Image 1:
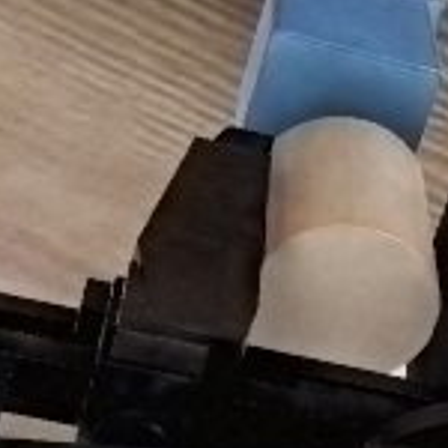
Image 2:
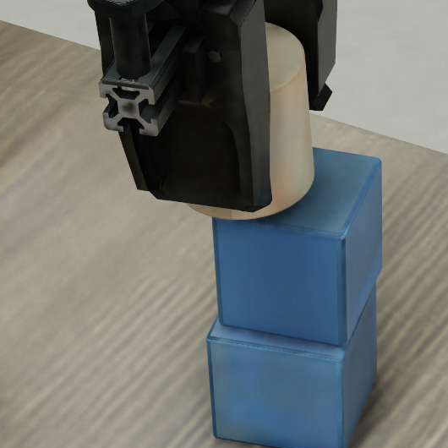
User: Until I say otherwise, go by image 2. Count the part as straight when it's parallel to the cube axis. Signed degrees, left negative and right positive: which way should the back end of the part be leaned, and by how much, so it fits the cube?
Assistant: +2°
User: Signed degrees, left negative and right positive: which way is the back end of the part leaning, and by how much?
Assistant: -2°
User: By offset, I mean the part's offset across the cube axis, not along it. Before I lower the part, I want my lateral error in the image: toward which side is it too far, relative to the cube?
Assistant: The left.
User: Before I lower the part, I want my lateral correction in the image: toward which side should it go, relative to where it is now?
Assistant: The right.
